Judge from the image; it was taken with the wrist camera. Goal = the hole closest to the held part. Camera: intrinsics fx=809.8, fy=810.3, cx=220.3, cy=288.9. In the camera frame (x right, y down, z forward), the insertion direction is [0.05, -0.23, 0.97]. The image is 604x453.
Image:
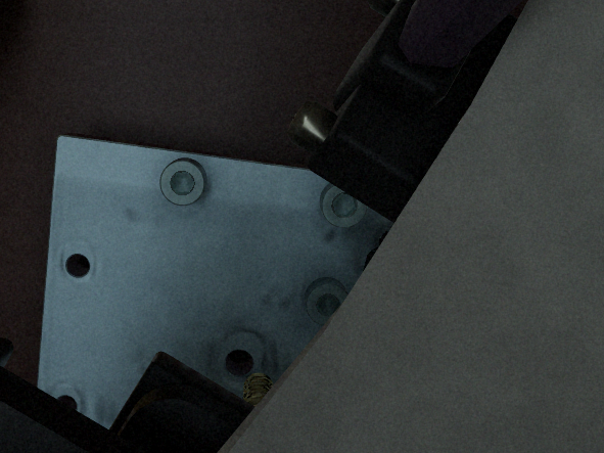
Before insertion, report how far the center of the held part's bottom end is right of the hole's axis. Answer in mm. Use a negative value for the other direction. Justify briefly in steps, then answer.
Leading end at (259, 384), hole at (239, 363)
Gap along the axis ≈ 29.2 mm
Pushed straight in, it lands at (260, 350)
Its miss has a component of 20.3 px right
Scale that way ≈ 3.38 px/mm
Offset = 20.3 / 3.38 = 6.0 mm
So: 6.0
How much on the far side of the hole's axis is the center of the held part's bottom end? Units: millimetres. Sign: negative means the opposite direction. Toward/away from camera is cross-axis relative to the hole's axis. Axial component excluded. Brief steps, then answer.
Leading end at (259, 384), hole at (239, 363)
Gap along the axis ≈ 29.2 mm
Pushed straight in, it lands at (260, 350)
Its miss has a component of 14.3 px closer to the camera
Scale that way ≈ 3.22 px/mm
Offset = 14.3 / 3.22 = 4.4 mm
So: -4.4
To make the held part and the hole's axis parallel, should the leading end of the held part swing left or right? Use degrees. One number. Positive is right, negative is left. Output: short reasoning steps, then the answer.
Leading end at (259, 384)
10 mm back along its center line: (259, 398)
If it were straight, that would be at (259, 398)
The difference has a component of 0.3 px left
At about 4.04 px/mm, that's 0.3 / 4.04 = 0.1 mm
Its rear end leans asin(0.1 / 10) = 1° that way, so its leading end points right
So: -1
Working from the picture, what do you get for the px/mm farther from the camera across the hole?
3.2
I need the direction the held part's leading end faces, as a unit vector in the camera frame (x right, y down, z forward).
[0.06, -0.23, 0.97]
